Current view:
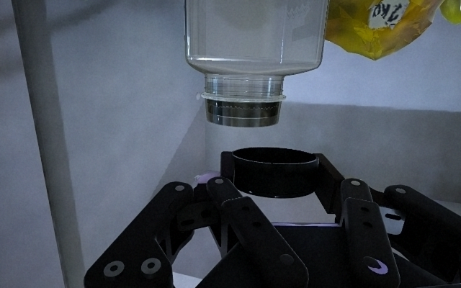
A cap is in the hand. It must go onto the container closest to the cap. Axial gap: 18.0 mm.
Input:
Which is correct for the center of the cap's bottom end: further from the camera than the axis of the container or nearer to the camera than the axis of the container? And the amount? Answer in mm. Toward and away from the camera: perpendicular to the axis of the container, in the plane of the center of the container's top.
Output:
Unclear from this view: somewhere between 22.0 mm nearer and 7.0 mm nearer. I'd look again from closer, or from another side.
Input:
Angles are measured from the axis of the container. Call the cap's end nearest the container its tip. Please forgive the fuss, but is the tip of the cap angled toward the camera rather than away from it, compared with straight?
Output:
No
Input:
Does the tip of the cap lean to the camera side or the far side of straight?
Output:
It leans to the far side, by 7°.
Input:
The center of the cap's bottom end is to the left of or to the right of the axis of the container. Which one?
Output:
Right
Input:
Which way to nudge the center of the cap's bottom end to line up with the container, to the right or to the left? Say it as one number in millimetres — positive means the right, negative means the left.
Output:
-21.7
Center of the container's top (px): [242, 119]
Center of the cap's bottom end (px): [273, 154]
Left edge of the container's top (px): [206, 118]
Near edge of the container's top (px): [239, 127]
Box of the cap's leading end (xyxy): [230, 146, 319, 164]
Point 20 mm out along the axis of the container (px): [241, 148]
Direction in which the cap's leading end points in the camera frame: [0.02, -0.99, -0.16]
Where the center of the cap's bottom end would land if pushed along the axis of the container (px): [275, 126]
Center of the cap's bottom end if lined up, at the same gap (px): [241, 145]
